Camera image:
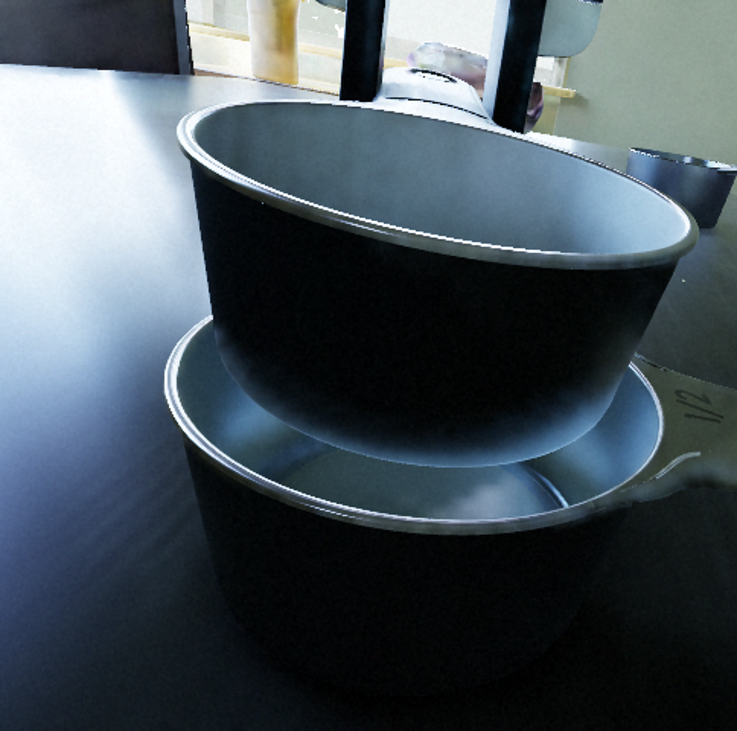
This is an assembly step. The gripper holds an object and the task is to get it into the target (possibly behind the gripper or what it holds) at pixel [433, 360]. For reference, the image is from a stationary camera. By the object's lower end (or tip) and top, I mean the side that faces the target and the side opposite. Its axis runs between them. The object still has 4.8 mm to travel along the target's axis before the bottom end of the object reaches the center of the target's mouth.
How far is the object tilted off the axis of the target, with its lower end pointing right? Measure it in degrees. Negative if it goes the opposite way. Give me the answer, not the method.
-2

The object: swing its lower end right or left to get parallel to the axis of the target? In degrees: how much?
Right, 2°

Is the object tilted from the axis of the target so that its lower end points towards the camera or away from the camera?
Away

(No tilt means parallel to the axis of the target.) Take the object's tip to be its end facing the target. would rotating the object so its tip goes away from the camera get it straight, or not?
no

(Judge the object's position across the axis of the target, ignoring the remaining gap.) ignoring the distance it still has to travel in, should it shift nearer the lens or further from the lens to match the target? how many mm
further from the lens, 5.2 mm

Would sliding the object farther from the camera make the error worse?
No

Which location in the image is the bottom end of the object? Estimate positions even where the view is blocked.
[425, 345]

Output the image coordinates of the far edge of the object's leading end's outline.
[436, 274]

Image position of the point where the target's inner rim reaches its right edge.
[650, 387]

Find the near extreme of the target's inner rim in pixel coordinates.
[417, 516]

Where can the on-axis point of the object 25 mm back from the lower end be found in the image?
[455, 167]

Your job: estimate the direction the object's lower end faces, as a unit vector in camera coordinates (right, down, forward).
[-0.20, 0.84, 0.50]

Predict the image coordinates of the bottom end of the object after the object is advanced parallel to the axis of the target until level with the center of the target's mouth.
[422, 375]
